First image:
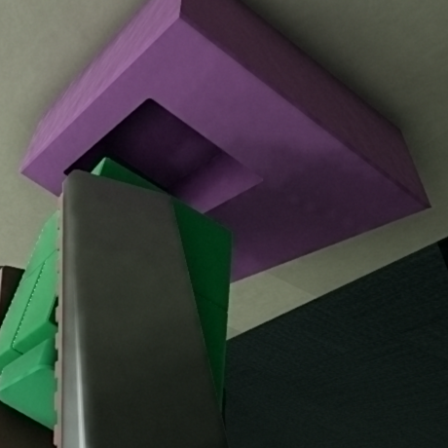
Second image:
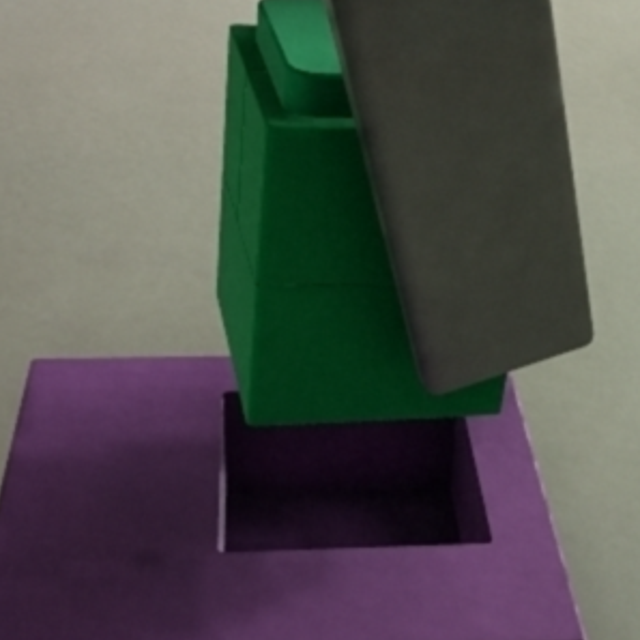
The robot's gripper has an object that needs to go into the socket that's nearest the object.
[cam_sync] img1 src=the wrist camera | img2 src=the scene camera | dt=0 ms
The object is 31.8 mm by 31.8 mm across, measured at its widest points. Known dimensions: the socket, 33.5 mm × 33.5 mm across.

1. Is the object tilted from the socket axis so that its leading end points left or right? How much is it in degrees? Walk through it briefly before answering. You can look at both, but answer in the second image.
Leading end at (352, 351)
20 mm back along its center line: (366, 214)
If it were straight, that would be at (356, 216)
The difference has a component of 10.4 px right
At about 8.12 px/mm, that's 10.4 / 8.12 = 1.3 mm
Its tail end leans asin(1.3 / 20) = 4° that way, so its leading end points left
Answer: 4 degrees left
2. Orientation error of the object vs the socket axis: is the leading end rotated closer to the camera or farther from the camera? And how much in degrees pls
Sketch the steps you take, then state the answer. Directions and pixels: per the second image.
If it were straight, the object would be seen about 57° from end-on
It's seen about 58° from end-on
Its tail end leans 58 - 57 = 1° farther from the camera, so its leading end points closer to the camera
Answer: 1 degree closer
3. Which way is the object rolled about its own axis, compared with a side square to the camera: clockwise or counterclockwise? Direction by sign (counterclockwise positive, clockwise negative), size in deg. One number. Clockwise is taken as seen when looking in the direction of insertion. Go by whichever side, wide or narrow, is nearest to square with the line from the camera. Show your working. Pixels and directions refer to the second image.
Across its leading end, its midline runs from (230, 355) to (468, 347)
Square to the camera, that would run from (230, 338) to (472, 364)
So it's rolled about 15° counterclockwise
Answer: 15
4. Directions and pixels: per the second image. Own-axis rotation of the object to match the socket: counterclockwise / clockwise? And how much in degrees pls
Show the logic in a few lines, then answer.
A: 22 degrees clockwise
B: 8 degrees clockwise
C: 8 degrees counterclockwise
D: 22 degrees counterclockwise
Across its leading end, its midline runs from (230, 355) to (468, 347)
Matched to the socket, that would run from (229, 346) to (471, 356)
So it's rolled about 8° counterclockwise
Answer: B
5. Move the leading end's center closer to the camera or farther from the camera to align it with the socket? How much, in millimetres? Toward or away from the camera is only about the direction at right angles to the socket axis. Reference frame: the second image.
6.4 mm closer
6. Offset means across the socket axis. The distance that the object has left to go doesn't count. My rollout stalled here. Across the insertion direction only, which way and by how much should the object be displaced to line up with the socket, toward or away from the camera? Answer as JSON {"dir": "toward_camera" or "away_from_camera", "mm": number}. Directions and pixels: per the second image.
{"dir": "toward_camera", "mm": 6.4}
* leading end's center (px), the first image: (129, 228)
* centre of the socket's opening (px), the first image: (155, 176)
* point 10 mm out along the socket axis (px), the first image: (151, 206)
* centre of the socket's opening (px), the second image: (349, 462)
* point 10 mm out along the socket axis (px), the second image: (350, 400)
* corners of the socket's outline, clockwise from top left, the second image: (222, 391), (458, 387), (493, 543), (217, 552)
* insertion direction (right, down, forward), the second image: [-0.06, 0.85, 0.53]
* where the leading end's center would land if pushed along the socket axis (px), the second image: (349, 433)
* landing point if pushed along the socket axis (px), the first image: (136, 187)
